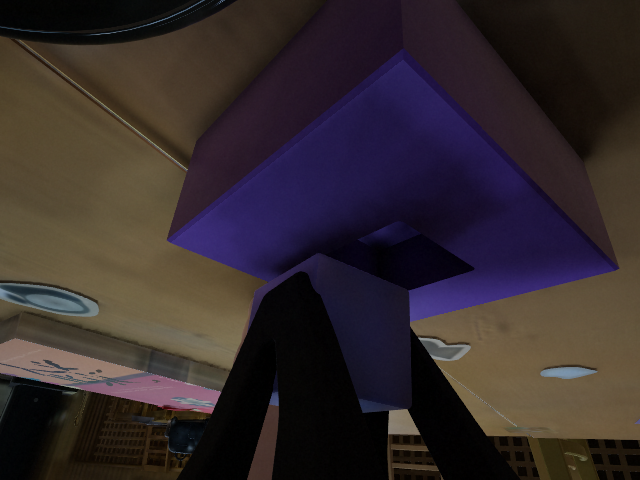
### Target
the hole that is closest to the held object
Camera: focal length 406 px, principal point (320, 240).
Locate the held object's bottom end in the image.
(329, 289)
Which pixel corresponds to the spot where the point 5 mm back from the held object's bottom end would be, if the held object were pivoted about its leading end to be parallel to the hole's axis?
(328, 307)
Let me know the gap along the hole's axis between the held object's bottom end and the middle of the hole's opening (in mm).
5.0 mm
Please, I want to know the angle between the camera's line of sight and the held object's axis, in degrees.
66.6 degrees
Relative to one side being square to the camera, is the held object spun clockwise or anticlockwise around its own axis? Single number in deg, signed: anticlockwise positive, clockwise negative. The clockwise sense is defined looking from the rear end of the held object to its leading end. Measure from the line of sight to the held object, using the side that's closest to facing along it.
-34.7
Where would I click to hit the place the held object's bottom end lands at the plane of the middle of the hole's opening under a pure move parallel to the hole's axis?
(330, 271)
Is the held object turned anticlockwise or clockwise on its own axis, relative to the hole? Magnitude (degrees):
anticlockwise, 6.4 degrees
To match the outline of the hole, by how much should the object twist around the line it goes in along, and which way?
Clockwise, 6.4°.
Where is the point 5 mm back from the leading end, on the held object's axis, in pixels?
(327, 307)
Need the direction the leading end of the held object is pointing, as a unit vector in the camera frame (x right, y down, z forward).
[0.09, -0.86, 0.50]
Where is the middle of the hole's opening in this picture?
(387, 267)
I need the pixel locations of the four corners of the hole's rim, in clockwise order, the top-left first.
(302, 265), (400, 219), (476, 269), (379, 299)
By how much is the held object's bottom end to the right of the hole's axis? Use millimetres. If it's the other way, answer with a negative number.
-14.6
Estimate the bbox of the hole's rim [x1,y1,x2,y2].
[302, 219, 476, 299]
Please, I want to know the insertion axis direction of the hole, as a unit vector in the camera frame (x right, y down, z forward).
[0.07, -0.86, 0.50]
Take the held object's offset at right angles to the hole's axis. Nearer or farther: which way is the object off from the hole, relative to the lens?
Farther
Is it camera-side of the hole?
No.
